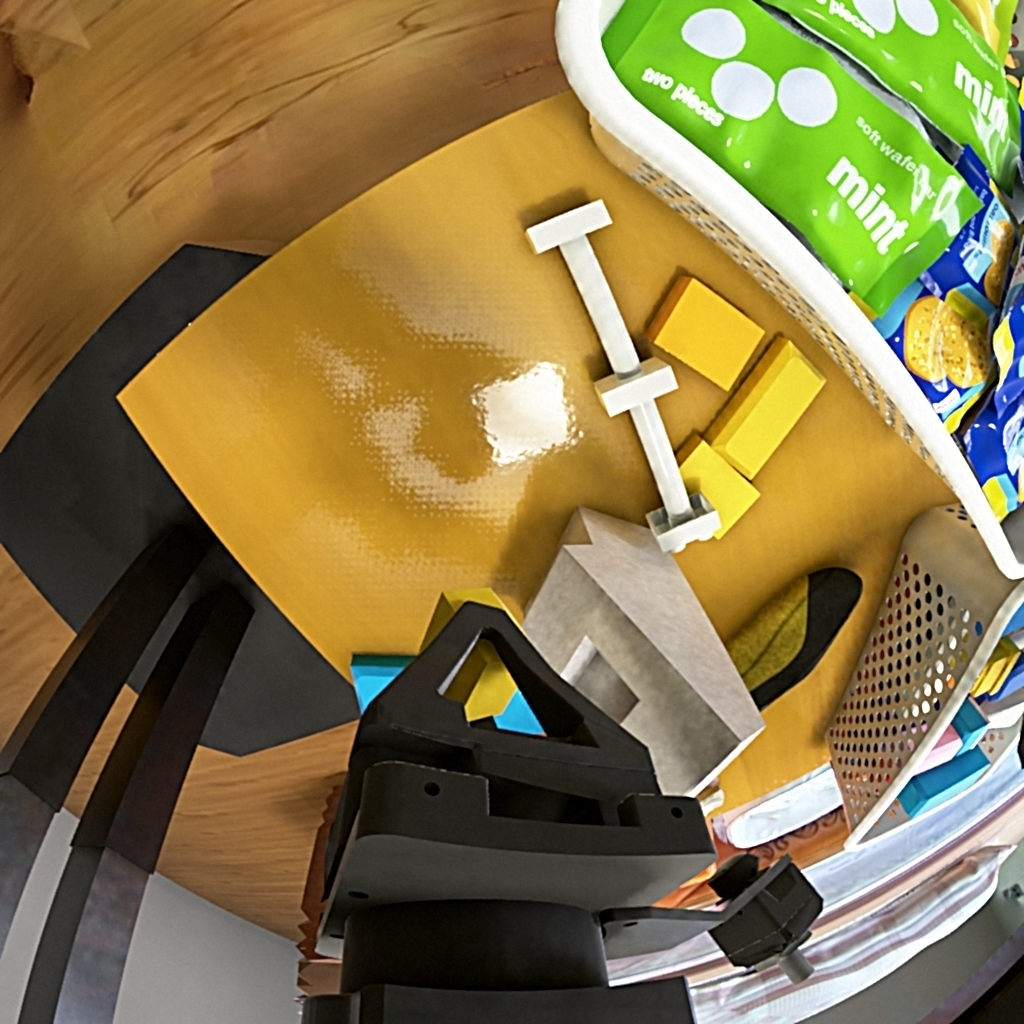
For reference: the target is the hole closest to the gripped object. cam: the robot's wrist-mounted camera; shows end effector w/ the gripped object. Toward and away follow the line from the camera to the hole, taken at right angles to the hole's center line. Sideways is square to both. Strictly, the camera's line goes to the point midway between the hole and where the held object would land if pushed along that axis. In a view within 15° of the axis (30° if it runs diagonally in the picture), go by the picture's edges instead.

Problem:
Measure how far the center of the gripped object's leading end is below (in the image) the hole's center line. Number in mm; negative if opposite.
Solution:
-24.3
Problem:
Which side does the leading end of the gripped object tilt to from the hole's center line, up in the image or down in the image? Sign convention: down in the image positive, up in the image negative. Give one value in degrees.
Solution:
-0.4
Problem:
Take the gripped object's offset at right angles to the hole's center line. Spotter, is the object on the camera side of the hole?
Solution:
No
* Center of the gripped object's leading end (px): (506, 650)
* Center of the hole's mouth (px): (591, 696)
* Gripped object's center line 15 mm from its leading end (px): (471, 655)
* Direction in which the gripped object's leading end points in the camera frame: [0.79, 0.02, 0.61]
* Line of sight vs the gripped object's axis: 53.9°
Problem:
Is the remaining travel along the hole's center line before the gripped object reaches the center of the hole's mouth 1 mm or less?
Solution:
No
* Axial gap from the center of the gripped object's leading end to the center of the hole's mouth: 34.2 mm
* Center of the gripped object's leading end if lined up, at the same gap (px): (523, 715)
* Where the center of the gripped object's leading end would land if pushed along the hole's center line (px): (574, 638)
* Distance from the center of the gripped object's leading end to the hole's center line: 24.4 mm
